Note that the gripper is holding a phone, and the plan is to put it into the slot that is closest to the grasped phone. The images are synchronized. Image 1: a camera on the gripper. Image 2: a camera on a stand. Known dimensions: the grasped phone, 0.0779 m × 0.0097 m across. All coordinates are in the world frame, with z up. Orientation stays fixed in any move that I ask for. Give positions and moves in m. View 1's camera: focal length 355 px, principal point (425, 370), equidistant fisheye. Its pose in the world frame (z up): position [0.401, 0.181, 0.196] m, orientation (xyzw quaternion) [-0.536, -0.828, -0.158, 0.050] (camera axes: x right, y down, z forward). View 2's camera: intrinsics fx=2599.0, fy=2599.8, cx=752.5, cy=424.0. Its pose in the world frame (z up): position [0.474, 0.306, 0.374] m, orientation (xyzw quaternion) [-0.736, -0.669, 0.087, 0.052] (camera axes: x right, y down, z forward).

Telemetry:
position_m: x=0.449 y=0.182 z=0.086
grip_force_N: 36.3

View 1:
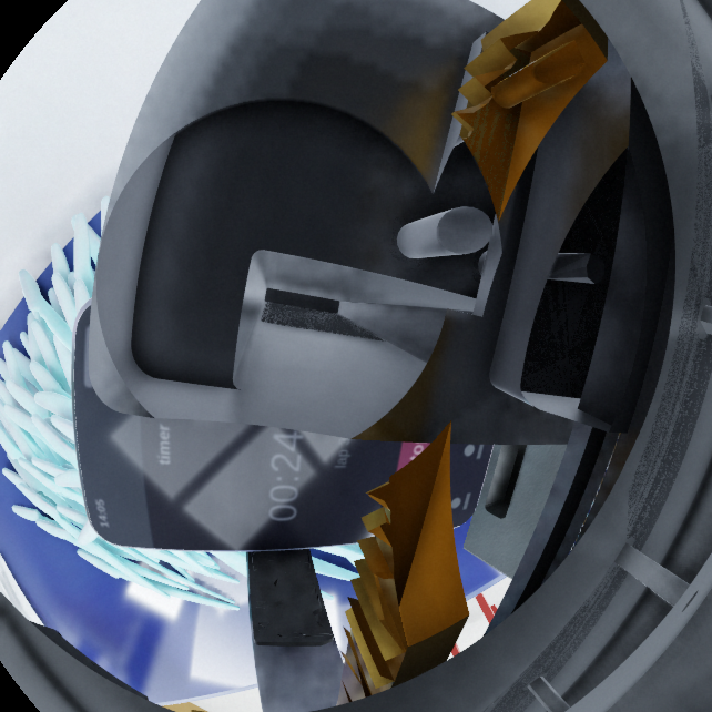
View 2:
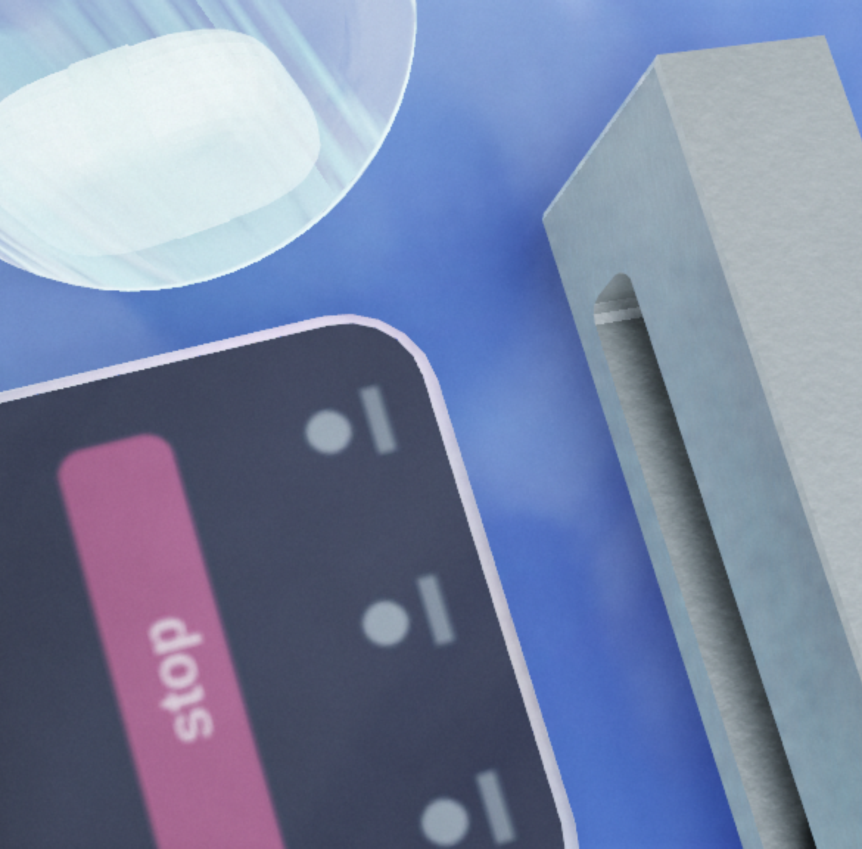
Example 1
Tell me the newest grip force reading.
36.3 N
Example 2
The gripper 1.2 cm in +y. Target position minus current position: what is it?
x=0.000 y=0.012 z=0.000
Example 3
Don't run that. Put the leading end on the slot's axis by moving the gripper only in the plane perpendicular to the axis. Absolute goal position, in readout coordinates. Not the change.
x=0.452 y=0.182 z=0.084
